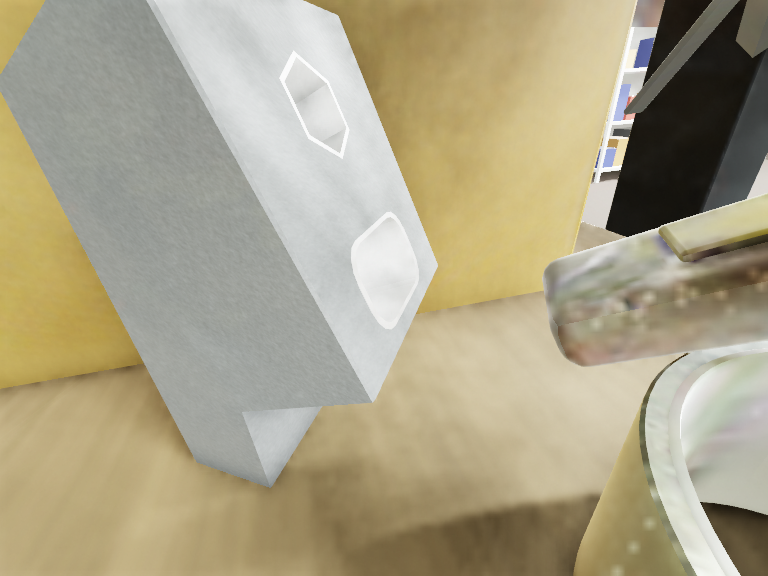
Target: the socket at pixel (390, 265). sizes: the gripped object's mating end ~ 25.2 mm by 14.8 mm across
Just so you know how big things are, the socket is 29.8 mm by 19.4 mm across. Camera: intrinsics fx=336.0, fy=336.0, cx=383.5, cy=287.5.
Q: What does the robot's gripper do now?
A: Tilt the gripped object's tail end 4.1 degrees down in the image and 2.5 degrees away from the camera, pivoting on its leading end. Twist it 6.8 degrees clockwise, as seen from its tail end. Shift the gripped object 18.8 mm up in the image and 7.7 mm toward the camera. Then guide it straight in.
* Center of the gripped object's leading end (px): (549, 313)
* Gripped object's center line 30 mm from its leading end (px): (734, 270)
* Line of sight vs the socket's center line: 64.0 degrees
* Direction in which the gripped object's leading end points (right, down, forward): [-0.81, 0.29, 0.50]
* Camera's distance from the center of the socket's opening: 8.2 cm
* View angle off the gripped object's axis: 83.6 degrees
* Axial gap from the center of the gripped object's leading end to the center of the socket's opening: 31.1 mm
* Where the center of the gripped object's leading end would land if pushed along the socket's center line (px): (420, 335)
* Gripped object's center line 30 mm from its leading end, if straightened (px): (735, 282)
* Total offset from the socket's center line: 20.3 mm
